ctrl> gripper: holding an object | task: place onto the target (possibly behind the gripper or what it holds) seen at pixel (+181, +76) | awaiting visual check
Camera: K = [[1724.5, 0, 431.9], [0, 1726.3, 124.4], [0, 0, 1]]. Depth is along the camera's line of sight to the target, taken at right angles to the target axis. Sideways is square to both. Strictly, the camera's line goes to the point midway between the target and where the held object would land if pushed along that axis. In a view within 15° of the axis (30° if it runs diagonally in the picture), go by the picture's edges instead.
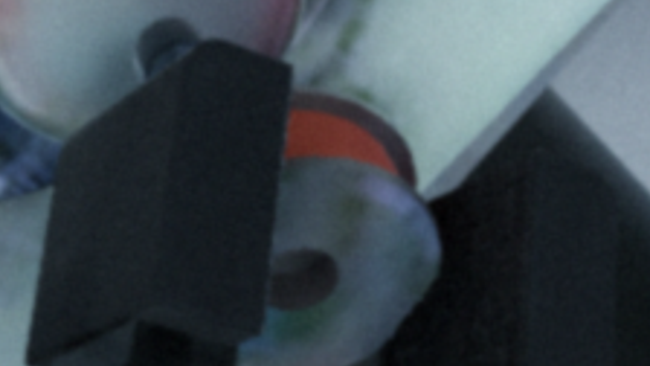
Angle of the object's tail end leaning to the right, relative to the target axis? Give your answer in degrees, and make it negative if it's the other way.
-11

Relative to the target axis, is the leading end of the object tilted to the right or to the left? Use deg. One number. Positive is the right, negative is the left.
+11
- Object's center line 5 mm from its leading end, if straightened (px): [293, 230]
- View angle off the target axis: 29°
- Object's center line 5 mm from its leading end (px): [285, 242]
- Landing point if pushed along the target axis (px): [256, 164]
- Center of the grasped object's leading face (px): [274, 197]

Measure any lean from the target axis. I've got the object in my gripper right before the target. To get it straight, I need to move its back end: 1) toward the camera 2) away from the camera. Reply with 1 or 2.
1

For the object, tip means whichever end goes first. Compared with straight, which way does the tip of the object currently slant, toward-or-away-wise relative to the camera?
Toward the camera

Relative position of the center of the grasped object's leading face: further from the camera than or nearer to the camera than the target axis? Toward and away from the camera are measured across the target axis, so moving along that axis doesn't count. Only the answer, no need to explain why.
Further

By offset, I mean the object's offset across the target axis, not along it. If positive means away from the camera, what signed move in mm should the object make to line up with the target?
-9.9 mm
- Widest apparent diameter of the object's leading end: 286 px
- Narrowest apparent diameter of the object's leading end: 209 px

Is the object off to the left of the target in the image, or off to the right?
It's off to the right.

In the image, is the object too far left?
No
